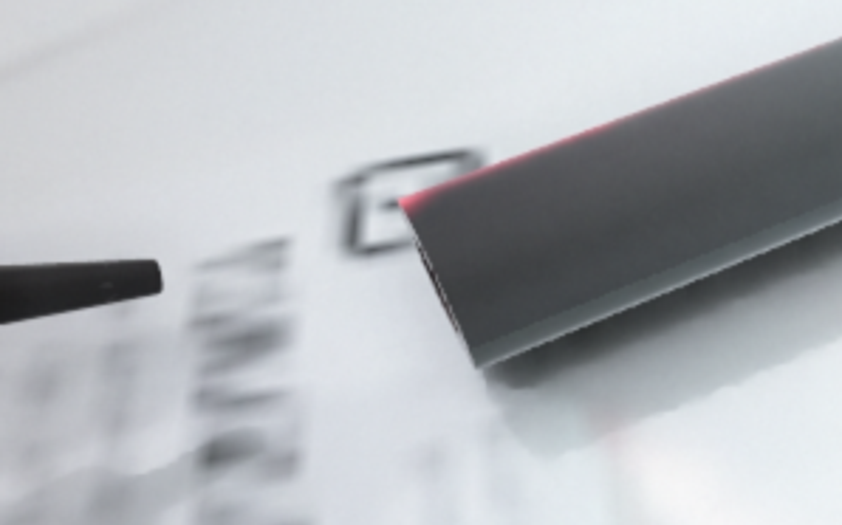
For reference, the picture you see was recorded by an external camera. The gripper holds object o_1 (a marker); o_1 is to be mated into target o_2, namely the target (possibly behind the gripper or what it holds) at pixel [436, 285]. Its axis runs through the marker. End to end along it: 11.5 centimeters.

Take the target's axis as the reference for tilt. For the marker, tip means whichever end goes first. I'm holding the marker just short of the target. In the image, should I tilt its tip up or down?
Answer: Up

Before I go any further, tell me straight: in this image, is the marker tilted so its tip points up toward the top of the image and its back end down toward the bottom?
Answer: No

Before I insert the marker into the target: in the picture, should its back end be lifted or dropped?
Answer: Dropped

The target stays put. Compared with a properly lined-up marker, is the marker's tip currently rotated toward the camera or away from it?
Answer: The tip is rotated 12° away from the camera.

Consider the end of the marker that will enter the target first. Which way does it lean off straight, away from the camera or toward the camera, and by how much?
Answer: Away from the camera, 12°

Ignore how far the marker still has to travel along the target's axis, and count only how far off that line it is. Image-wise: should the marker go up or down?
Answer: Down

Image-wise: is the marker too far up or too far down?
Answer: Too far up
